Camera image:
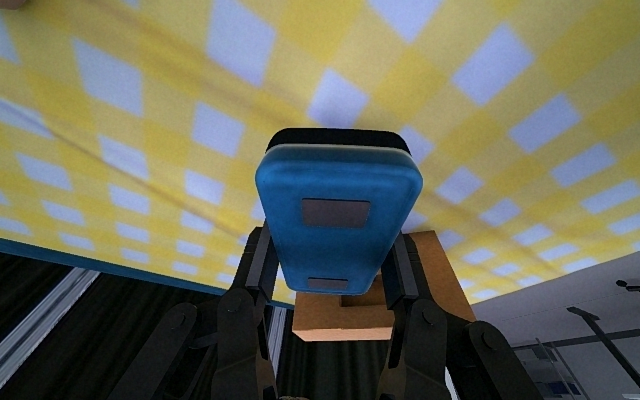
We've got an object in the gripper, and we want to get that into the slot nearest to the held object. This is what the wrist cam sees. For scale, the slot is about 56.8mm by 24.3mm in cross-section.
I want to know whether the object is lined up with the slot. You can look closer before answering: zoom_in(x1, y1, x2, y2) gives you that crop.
zoom_in(190, 80, 510, 400)
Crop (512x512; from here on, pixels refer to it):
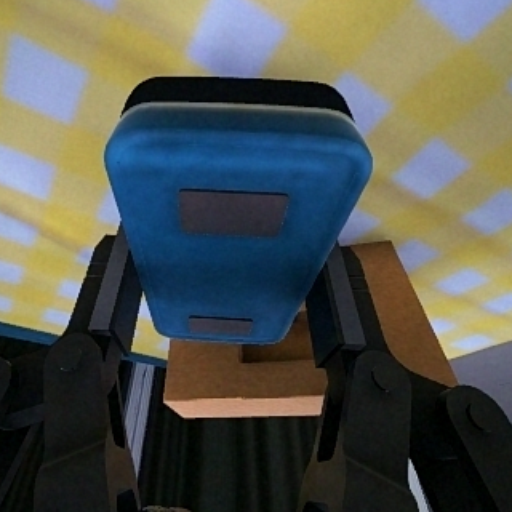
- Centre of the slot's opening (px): [292, 335]
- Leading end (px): [219, 317]
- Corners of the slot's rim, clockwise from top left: [236, 316], [344, 307], [358, 357], [238, 363]
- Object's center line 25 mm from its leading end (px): [221, 293]
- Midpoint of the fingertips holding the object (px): [225, 244]
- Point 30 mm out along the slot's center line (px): [288, 308]
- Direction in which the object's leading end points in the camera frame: [-0.01, 0.68, 0.73]
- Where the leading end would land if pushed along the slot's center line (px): [231, 341]
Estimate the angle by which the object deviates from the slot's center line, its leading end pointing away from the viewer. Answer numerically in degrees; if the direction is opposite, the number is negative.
6
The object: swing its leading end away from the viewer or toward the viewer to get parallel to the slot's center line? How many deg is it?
6 deg toward
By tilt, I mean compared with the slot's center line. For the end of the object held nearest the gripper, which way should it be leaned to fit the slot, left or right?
left
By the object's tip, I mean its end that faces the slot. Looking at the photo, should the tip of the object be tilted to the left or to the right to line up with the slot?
To the right.
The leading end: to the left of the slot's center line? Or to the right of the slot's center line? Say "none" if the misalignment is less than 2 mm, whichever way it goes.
Left
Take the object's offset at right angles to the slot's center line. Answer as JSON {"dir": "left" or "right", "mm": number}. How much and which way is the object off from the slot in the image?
{"dir": "left", "mm": 31.2}
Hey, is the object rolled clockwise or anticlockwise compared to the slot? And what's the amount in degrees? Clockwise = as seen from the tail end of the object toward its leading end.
2 deg clockwise
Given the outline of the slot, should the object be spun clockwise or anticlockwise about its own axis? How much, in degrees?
2 deg anticlockwise
